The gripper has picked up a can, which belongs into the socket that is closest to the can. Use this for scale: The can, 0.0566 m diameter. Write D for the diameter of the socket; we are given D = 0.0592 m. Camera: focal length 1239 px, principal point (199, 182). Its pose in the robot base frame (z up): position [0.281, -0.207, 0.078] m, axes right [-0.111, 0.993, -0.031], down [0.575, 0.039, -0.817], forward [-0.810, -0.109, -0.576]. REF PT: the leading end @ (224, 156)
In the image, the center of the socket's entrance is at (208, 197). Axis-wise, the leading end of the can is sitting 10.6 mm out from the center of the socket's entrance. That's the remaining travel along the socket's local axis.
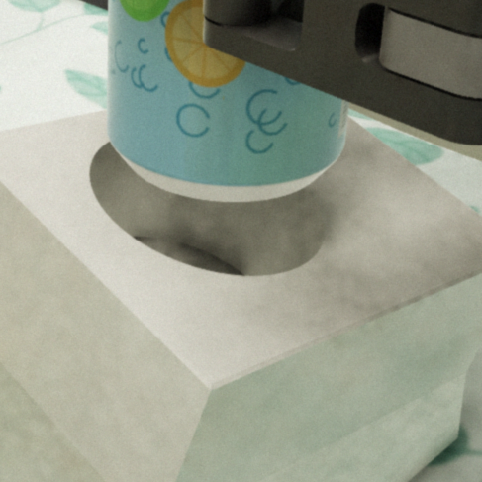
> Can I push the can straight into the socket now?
No. Tilt the can's tail end 14° right and 3° towards the camera, pivoting on its leading end. Shift the can 2.9 mm towards the camera. Then push it straight in.

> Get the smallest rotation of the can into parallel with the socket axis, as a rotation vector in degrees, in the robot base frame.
[-14, 4, -2]

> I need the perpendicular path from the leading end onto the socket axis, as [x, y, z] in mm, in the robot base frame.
[2.8, -0.5, 0.4]

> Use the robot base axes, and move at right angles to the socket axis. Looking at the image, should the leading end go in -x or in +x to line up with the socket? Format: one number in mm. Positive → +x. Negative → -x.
2.8
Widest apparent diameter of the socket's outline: 245 px
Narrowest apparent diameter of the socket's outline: 130 px
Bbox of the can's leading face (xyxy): [121, 114, 326, 204]
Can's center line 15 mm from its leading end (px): (227, 99)
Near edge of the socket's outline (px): (185, 264)
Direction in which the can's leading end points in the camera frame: [-0.05, 0.89, 0.46]
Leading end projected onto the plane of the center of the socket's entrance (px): (211, 191)
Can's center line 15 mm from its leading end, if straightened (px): (242, 103)
